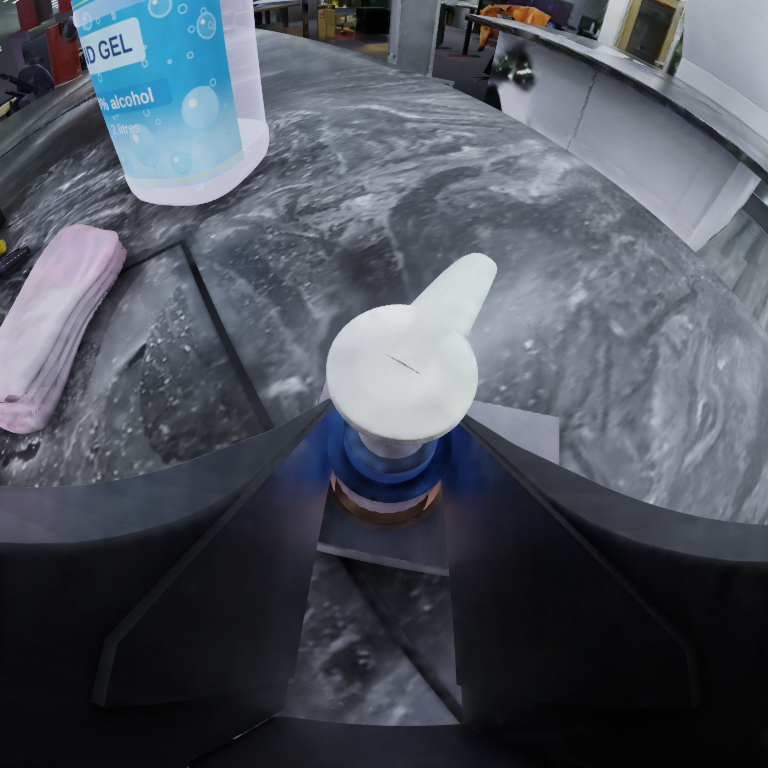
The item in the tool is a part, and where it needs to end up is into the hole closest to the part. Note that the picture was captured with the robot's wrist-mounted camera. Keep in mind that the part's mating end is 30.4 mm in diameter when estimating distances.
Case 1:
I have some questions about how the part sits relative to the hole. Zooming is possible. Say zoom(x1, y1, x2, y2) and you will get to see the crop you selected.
zoom(240, 270, 540, 570)
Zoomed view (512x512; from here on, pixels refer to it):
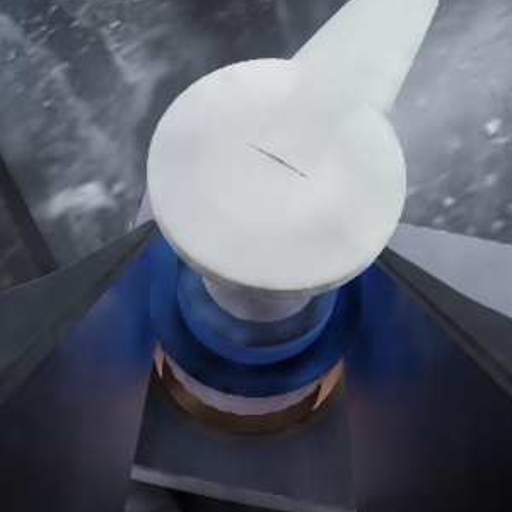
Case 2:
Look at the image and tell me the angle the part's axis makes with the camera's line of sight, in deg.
14.8
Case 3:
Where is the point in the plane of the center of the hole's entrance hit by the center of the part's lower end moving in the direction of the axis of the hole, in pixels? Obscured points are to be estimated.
(249, 335)
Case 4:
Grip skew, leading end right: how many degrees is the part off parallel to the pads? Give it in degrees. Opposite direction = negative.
0.3
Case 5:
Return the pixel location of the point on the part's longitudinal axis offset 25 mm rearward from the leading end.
(259, 279)
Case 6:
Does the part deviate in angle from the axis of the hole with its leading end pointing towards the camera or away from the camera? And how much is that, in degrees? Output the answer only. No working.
3.0 degrees away
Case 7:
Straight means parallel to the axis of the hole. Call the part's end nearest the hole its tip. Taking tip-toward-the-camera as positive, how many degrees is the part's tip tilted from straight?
-3.0 degrees
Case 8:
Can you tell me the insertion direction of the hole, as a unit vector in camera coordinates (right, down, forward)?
[-0.06, 0.48, 0.87]
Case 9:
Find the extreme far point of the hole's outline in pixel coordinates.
(269, 249)
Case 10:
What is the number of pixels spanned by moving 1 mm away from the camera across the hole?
5.5
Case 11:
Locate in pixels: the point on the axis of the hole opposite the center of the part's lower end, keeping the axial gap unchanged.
(252, 328)
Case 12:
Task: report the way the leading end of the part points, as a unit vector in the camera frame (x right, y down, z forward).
[-0.04, 0.44, 0.90]
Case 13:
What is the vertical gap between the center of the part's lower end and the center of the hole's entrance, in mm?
5
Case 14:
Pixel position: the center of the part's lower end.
(251, 327)
